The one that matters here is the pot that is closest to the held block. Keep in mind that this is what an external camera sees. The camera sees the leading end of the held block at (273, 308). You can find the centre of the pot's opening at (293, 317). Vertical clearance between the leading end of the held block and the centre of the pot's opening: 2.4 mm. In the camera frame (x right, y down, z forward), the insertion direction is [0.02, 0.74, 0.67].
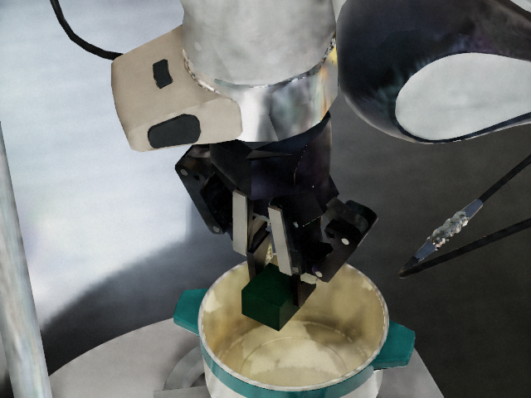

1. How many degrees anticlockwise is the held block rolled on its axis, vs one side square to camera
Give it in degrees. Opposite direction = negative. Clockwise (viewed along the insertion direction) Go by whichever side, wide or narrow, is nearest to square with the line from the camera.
-33

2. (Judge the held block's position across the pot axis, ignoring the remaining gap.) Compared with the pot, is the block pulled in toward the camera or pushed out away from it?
Pushed out

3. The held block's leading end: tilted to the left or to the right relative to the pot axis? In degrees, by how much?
Left, 1°

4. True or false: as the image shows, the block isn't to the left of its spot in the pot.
False

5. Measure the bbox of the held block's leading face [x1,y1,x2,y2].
[241, 285, 305, 332]

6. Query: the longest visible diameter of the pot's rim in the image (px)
184 px

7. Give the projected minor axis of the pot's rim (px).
131 px

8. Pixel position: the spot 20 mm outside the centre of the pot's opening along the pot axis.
(293, 295)

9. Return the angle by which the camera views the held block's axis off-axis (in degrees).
44°

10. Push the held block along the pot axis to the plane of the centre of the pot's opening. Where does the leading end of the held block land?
(273, 310)

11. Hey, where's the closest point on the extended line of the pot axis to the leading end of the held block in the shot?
(293, 314)
